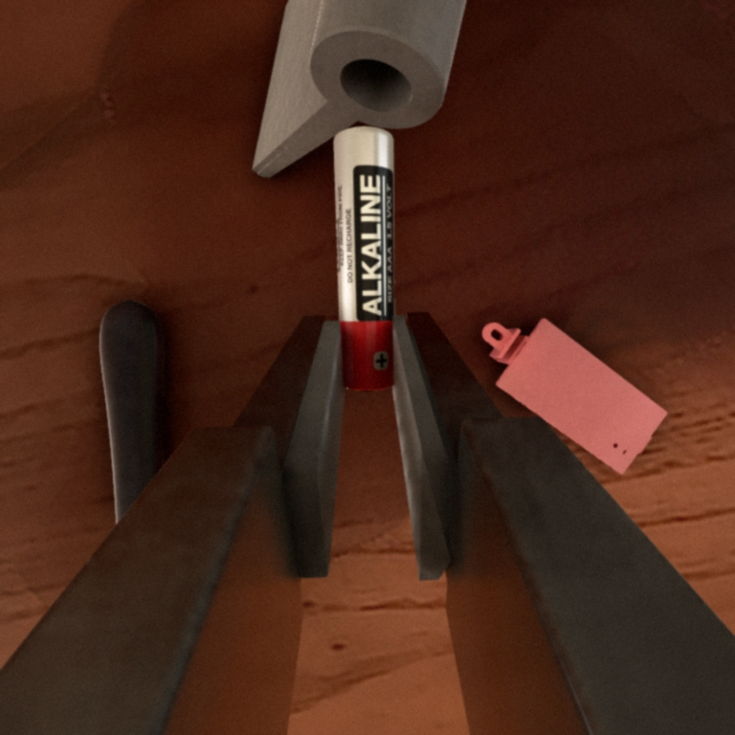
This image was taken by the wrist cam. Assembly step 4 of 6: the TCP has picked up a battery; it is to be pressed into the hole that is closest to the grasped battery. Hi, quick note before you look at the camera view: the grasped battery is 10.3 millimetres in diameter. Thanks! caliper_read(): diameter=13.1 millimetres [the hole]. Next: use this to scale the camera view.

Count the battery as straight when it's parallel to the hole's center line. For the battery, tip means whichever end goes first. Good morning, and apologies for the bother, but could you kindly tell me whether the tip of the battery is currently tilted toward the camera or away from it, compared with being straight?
Toward
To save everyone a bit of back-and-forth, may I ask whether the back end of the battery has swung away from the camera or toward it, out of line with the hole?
Away
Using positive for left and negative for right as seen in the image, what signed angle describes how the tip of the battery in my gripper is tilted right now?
15°
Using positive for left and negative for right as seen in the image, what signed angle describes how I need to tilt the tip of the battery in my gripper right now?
-15°
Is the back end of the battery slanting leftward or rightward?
It slants rightward.
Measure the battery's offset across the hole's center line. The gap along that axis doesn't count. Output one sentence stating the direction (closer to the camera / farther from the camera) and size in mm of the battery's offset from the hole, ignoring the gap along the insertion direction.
The battery is 3 mm closer to the camera.
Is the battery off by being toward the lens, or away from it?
Toward the lens, 3 mm.
